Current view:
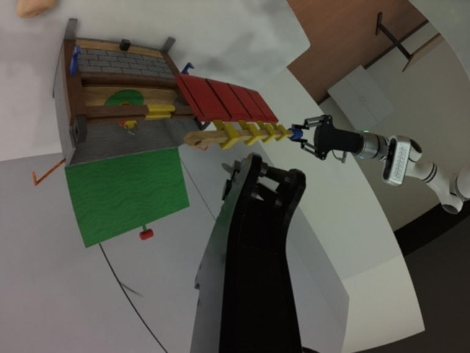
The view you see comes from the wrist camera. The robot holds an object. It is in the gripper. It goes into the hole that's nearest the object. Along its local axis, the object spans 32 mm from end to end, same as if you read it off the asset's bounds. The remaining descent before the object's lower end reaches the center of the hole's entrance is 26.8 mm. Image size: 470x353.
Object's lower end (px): x=222, y=163
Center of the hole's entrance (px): x=198, y=142
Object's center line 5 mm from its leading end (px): x=226, y=167
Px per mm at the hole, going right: 1.2
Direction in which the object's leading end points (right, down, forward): [-0.72, -0.54, 0.43]
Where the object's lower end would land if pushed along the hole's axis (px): x=205, y=137
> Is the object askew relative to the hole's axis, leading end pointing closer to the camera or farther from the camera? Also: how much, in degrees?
Can't tell exactly from this view: somewhere between 10° closer and 32° farther. I'd look again from closer, or from another side.
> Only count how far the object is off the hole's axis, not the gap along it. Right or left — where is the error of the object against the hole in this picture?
Right
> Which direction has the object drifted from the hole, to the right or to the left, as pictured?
It has drifted to the right.
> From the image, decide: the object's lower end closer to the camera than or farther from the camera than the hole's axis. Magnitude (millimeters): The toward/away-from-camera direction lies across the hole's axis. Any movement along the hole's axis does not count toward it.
Unclear from this view: somewhere between 4 mm closer and 6 mm farther. A closer look or another angle would help.
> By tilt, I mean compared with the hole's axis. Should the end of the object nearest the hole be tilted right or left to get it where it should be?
right
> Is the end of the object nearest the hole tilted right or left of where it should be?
left
